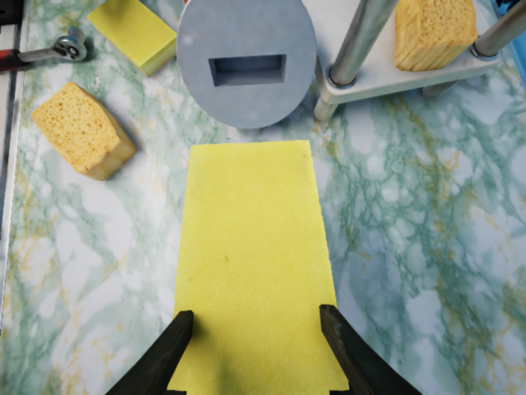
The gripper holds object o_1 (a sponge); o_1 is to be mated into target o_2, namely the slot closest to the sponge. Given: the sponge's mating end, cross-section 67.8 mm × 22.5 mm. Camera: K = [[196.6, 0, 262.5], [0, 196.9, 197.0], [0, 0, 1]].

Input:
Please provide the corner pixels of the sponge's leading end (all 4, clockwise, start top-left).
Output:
(190, 143), (309, 139), (302, 159), (201, 163)
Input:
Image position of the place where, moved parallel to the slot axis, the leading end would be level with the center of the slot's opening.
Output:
(247, 71)
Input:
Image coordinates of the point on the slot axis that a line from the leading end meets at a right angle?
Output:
(252, 152)
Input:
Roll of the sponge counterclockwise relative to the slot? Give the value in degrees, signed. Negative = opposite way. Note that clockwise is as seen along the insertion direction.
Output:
-0.9
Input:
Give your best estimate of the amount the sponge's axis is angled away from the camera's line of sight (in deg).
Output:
56.9°
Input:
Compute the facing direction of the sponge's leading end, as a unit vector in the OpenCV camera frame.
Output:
[-0.05, -0.94, 0.34]
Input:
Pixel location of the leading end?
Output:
(251, 152)
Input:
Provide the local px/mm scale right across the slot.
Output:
1.1
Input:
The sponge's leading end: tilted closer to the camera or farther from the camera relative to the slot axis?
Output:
closer
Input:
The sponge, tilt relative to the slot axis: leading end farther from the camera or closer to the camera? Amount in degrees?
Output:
closer, 14.6°
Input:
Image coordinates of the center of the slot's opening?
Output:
(248, 71)
